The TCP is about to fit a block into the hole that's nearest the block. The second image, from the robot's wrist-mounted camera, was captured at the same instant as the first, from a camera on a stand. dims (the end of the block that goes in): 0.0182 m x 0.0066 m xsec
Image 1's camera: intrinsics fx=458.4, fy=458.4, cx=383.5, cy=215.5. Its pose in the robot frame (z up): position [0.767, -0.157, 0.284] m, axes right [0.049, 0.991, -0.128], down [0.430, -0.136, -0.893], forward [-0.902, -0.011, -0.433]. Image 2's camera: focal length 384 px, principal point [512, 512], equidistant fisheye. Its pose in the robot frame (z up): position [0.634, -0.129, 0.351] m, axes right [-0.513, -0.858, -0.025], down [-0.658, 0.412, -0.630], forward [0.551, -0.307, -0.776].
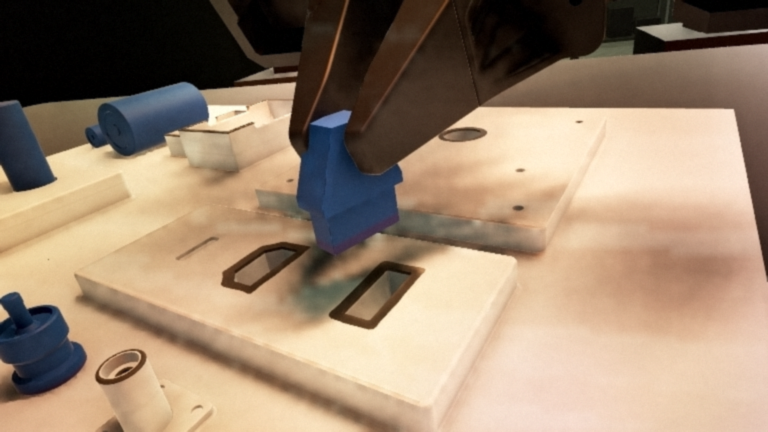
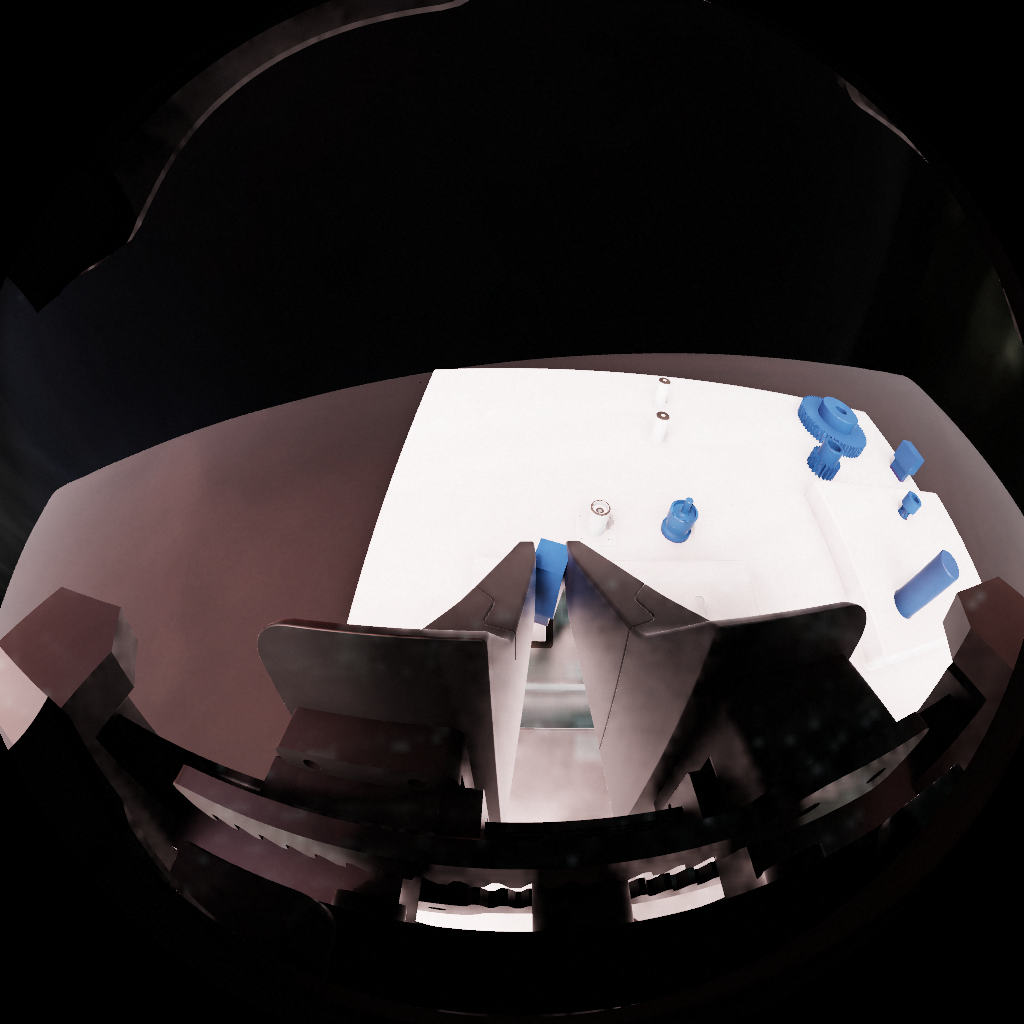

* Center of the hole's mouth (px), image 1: [378, 291]
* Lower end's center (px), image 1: [359, 233]
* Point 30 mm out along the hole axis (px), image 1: [359, 169]
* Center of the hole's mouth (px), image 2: [536, 615]
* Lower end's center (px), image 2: [546, 599]
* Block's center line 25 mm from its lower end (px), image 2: [551, 557]
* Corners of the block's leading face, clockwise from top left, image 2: [545, 573], [563, 579], [547, 626], [527, 620]
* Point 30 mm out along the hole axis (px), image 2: [538, 574]
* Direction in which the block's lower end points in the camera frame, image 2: [0.02, 0.64, 0.77]
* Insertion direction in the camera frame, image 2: [0.02, 0.63, 0.78]
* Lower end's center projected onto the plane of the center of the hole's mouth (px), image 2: [543, 617]
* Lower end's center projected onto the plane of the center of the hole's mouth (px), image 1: [369, 288]
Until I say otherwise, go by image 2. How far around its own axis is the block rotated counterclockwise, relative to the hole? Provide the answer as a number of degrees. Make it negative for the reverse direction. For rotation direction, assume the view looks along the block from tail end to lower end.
-17
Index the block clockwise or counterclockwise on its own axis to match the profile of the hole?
Counterclockwise
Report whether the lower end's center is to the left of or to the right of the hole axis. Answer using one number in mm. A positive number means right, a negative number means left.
+2.9
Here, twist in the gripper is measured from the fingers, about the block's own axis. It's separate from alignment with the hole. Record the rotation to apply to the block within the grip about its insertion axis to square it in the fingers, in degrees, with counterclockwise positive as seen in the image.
+20°
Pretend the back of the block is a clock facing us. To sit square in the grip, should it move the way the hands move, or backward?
It should move backward, 20°.
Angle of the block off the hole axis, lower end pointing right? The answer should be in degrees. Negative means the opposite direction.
0
